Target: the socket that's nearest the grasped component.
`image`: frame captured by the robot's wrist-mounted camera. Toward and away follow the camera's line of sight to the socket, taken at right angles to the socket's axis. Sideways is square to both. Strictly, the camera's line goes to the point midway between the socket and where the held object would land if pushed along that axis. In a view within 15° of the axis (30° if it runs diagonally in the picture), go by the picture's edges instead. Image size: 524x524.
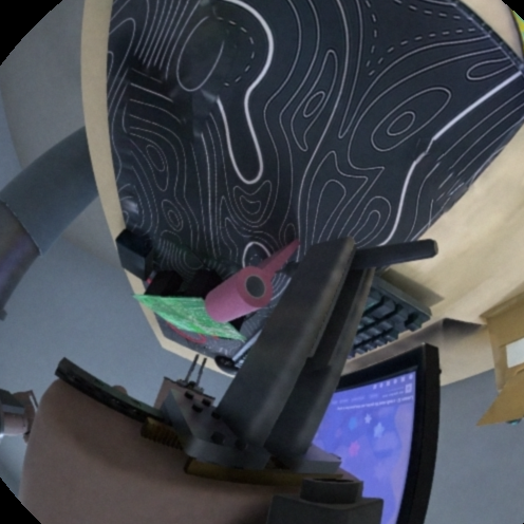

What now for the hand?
Swing the grasped component's rear end 11.5 degrees toward the top of the picture and 11.8 degrees away from the viewer, pivoting on its leading end. Shift the grasped component 2.4 mm toward the viewer. Then slide it straight in.
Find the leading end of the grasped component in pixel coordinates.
(274, 272)
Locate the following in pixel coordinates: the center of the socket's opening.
(255, 286)
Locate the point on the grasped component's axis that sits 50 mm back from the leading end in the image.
(333, 263)
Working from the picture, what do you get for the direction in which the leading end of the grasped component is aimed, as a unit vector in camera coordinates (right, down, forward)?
[-0.58, 0.09, 0.81]
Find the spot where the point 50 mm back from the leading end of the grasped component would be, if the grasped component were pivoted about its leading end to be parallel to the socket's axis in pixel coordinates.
(335, 237)
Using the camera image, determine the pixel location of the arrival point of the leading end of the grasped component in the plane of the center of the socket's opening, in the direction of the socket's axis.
(256, 282)
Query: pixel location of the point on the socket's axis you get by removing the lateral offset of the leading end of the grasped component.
(273, 276)
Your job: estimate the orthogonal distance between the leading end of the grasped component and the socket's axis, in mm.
3.1 mm
